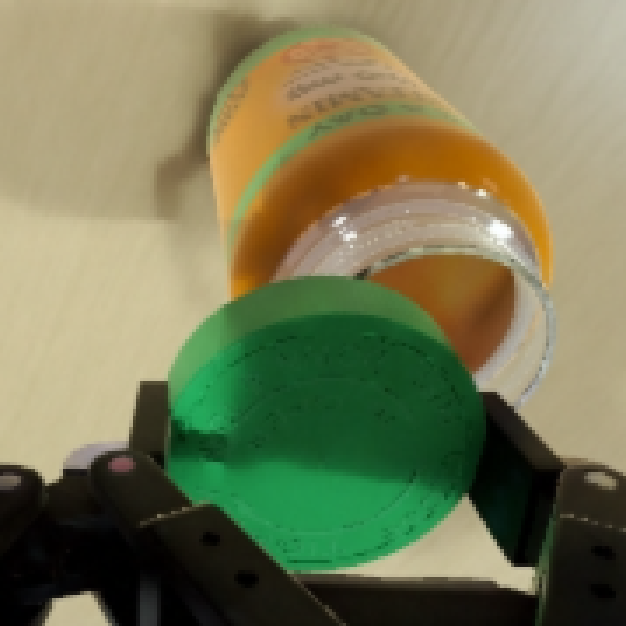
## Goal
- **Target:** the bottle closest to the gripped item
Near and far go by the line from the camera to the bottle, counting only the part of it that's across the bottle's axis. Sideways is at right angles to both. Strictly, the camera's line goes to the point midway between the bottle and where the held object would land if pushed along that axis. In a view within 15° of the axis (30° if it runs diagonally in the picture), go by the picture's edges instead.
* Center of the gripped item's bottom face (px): (308, 412)
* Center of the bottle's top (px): (423, 363)
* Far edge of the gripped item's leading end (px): (353, 512)
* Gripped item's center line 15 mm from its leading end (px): (319, 450)
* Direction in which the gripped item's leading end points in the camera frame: [0.00, -0.52, 0.86]
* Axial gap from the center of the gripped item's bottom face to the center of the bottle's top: 7.6 mm
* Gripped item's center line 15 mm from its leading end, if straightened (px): (319, 454)
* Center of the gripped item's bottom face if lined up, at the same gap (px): (433, 382)
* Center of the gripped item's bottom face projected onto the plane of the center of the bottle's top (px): (303, 393)
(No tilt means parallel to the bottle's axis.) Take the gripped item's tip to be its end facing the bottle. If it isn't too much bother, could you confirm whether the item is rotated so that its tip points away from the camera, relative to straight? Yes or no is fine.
Yes
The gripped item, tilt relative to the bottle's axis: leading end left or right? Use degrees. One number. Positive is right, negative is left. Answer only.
-1.2
